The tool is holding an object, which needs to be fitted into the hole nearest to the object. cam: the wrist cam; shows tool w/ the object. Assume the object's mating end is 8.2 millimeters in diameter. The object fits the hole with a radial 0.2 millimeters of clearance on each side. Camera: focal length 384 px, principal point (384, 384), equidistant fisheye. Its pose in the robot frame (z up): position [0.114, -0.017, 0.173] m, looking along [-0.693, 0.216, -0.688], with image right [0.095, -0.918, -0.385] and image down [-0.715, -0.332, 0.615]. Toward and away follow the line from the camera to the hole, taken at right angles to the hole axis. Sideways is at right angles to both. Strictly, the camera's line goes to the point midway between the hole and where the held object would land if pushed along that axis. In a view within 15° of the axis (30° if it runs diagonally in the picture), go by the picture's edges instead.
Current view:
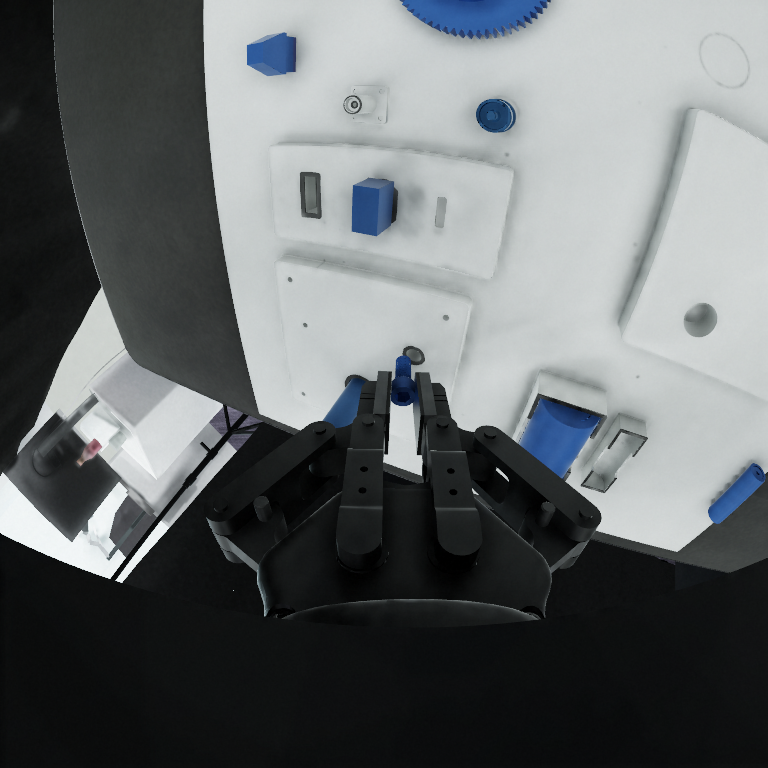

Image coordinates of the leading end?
(403, 360)
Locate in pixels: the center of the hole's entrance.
(413, 355)
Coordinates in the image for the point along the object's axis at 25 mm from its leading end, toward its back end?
(402, 392)
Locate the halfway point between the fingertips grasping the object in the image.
(402, 395)
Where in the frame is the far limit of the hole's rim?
(410, 361)
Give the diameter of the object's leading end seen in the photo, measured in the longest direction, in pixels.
15 px
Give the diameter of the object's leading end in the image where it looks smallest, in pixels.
12 px
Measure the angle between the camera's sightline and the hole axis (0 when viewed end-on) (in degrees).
41°
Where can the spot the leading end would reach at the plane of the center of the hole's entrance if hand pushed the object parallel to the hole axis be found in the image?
(406, 354)
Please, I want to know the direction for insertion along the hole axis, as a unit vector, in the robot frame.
[0.00, 0.00, -1.00]
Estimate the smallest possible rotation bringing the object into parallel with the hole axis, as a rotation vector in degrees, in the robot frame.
[-19, -3, 0]
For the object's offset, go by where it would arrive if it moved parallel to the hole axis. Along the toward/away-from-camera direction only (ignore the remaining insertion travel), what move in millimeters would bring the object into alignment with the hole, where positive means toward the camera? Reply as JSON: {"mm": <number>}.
{"mm": 1.9}
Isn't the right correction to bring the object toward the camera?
Yes
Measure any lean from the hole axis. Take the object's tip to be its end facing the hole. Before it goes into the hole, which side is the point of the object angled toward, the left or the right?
It's angled toward the left.
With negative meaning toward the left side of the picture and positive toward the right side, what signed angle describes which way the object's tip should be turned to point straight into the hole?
+18°
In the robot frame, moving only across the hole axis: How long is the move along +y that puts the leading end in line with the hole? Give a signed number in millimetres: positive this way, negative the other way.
-3.7
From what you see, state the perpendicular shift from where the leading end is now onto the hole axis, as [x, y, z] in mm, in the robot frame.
[0.9, -3.7, 0.0]
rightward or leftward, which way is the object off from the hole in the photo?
leftward
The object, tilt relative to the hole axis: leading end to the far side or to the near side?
Far side
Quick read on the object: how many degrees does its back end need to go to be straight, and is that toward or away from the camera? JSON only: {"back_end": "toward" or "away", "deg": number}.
{"back_end": "away", "deg": 9}
